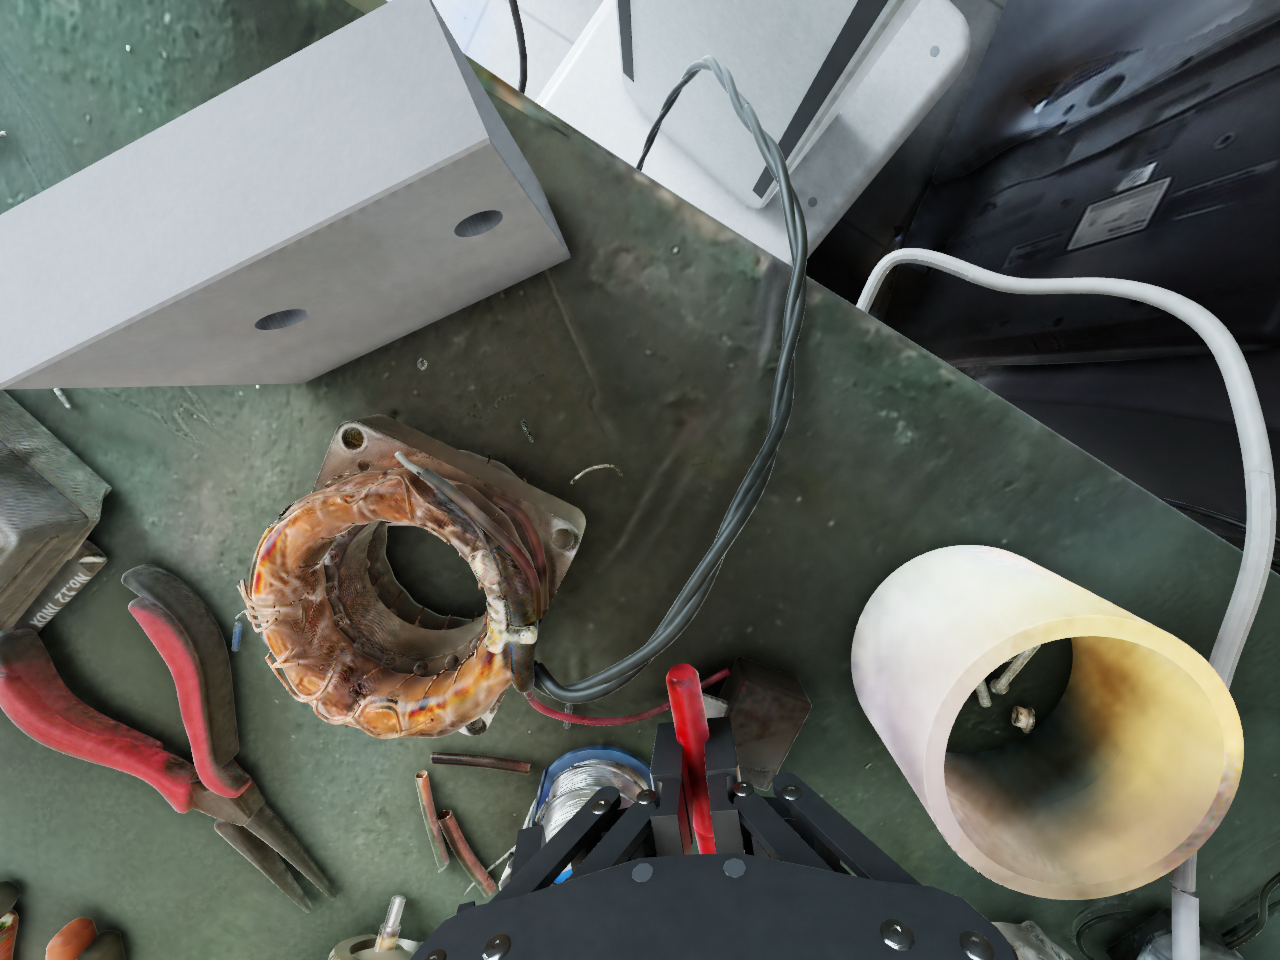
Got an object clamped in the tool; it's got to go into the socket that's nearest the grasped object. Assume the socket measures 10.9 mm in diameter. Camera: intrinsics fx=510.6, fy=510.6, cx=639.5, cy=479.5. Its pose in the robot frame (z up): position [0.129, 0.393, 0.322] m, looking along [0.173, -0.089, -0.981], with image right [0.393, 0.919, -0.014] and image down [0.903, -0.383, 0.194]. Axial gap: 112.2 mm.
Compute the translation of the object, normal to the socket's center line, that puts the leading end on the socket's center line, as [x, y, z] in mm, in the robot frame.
[0.0, 0.0, -0.1]

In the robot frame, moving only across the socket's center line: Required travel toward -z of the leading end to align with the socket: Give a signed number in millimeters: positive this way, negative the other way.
0

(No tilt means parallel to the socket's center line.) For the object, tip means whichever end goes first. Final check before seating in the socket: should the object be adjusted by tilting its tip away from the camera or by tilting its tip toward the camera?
It should be adjusted by tilting its tip 5° away from the camera.

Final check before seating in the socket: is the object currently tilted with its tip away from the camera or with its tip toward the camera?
It is tilted with its tip 5° toward the camera.

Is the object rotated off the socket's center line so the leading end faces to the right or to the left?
Right

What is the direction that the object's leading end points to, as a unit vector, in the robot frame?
[-0.98, 0.21, 0.05]

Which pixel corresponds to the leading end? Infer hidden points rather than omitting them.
(681, 671)

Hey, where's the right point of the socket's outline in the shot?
(503, 214)

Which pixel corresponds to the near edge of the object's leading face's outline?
(685, 681)

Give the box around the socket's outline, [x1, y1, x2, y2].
[454, 210, 502, 237]

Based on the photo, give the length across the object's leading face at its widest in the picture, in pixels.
33

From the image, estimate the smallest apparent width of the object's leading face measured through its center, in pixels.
20

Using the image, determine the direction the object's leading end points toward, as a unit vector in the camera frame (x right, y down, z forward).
[-0.19, -0.95, -0.24]

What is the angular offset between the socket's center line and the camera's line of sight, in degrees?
70

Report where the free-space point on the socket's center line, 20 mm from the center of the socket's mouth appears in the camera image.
(520, 315)

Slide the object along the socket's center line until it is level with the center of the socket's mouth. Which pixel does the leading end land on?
(478, 223)
